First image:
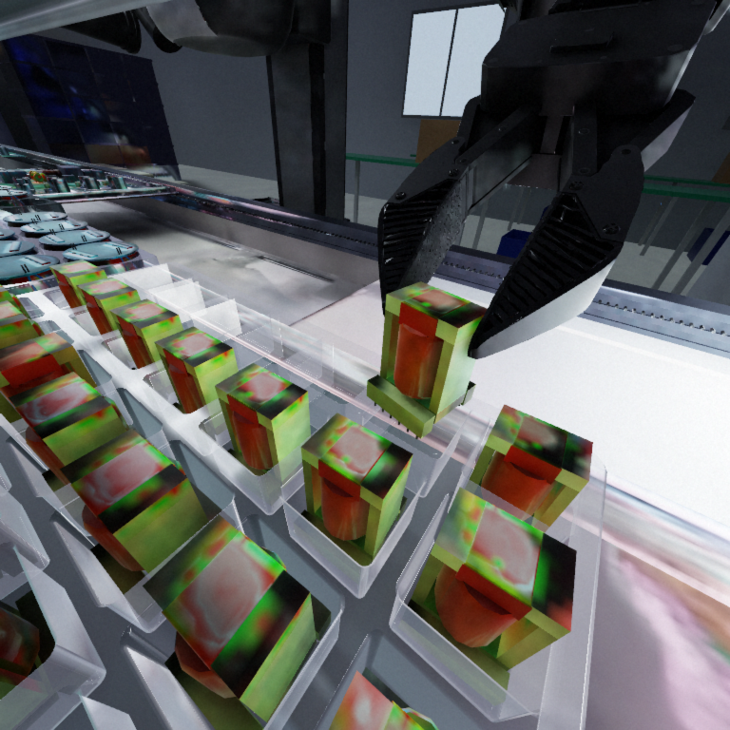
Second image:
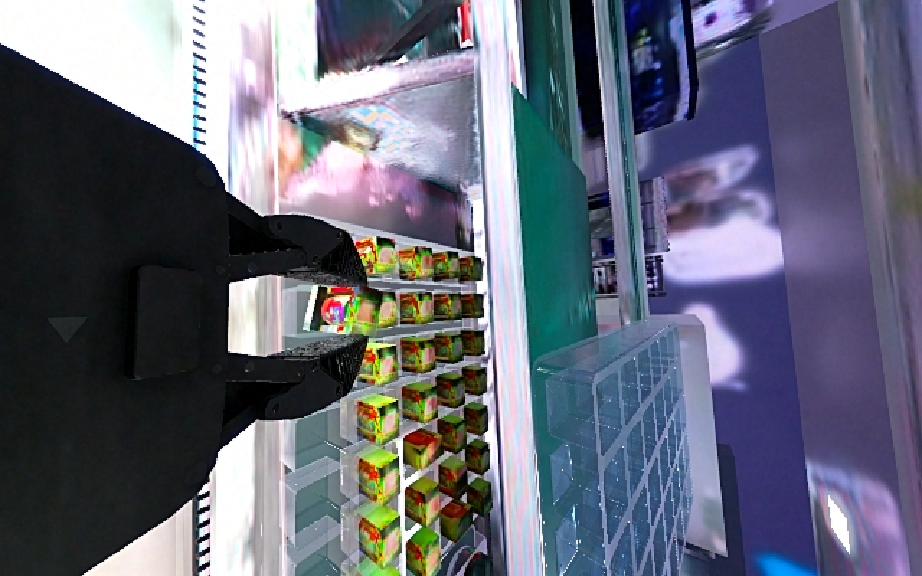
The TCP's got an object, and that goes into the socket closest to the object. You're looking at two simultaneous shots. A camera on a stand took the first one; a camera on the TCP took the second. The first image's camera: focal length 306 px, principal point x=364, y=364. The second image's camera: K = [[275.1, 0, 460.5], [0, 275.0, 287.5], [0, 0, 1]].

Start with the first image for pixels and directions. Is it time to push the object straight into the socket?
No. Roll the object 12 deg counterclockwise, as seen from its back end. Then push it straight in.
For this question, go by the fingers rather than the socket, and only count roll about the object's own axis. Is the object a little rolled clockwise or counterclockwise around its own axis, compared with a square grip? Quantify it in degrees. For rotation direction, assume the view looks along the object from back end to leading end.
clockwise, 12 deg
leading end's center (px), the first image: x=417, y=405
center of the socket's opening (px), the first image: x=418, y=410
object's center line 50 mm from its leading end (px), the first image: x=436, y=307
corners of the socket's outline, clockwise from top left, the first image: x=358, y=414, x=403, y=372, x=474, y=406, x=439, y=461
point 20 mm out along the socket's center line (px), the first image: x=426, y=377
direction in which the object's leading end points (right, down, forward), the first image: [-0.03, 0.79, 0.61]
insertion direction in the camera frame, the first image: [-0.06, 0.80, 0.59]
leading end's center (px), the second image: x=327, y=311
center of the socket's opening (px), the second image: x=323, y=310
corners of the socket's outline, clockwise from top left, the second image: x=296, y=284, x=347, y=286, x=348, y=334, x=296, y=339
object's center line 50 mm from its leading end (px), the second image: x=366, y=310
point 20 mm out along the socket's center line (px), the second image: x=337, y=310
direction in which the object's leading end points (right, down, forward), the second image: [-0.81, 0.06, 0.58]
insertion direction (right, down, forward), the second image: [-0.79, 0.07, 0.61]
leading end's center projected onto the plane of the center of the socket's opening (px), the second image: x=325, y=311
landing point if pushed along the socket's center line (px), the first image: x=416, y=410
